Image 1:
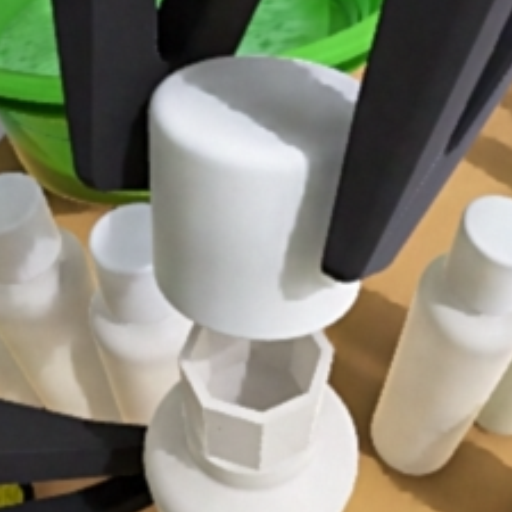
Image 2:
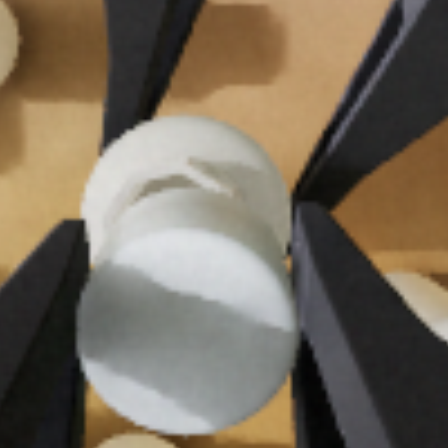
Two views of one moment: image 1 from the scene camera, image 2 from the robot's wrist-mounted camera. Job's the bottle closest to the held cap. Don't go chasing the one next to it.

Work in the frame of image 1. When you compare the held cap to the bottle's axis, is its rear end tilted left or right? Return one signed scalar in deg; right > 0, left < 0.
3
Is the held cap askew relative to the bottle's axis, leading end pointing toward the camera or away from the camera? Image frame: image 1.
Toward
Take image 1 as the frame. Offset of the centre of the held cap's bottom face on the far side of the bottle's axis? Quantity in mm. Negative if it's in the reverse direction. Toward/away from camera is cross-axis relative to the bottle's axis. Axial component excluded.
6.5
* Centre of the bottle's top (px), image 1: (255, 353)
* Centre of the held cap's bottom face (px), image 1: (256, 267)
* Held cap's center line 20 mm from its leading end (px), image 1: (270, 121)
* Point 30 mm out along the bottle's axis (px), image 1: (260, 177)
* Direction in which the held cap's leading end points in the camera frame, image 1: [-0.04, 0.61, 0.79]
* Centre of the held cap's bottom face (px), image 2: (191, 279)
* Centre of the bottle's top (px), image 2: (171, 232)
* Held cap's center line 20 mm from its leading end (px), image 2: (187, 330)
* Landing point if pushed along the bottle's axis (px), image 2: (194, 271)
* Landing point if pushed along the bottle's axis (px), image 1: (255, 312)
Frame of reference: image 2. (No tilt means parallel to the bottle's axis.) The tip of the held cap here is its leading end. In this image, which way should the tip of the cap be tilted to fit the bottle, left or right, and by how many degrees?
Right, 2 degrees
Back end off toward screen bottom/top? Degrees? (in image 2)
Toward screen bottom, 10°
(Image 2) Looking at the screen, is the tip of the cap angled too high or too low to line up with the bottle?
Too high
